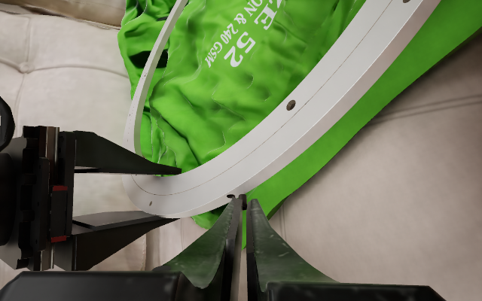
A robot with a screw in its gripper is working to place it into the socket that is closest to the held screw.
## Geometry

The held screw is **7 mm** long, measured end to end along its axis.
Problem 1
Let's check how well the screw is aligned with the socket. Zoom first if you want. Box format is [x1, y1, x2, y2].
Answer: [190, 140, 290, 240]
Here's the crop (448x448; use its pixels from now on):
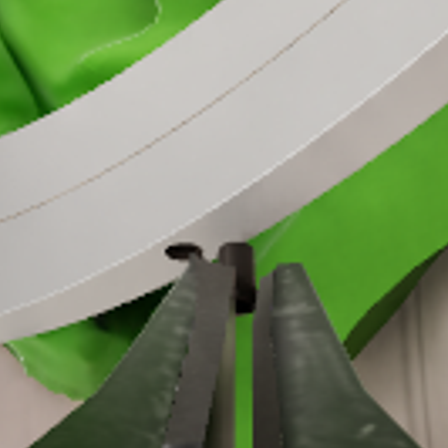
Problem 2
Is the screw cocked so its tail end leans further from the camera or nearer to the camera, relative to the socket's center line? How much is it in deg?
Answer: 6 degrees nearer
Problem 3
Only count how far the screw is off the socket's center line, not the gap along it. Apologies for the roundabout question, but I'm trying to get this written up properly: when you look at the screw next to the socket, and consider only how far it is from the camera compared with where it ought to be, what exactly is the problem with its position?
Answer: It's too close to the camera
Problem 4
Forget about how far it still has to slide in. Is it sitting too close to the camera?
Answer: Yes
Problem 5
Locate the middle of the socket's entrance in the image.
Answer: (184, 252)
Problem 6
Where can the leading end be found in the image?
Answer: (235, 251)
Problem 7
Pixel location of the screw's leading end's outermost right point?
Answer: (254, 251)
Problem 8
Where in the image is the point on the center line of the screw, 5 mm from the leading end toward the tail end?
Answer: (237, 290)
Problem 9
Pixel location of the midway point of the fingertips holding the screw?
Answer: (240, 254)
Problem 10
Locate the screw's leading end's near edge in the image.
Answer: (236, 241)
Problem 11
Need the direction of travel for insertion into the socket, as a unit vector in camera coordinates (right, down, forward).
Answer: [-0.01, -0.81, 0.59]
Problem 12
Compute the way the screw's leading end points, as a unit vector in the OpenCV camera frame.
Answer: [-0.02, -0.75, 0.67]
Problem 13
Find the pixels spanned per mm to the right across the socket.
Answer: 8.7
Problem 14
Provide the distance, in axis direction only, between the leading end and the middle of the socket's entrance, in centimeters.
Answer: 0.2
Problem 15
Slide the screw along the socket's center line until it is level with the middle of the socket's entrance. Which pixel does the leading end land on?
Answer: (235, 237)
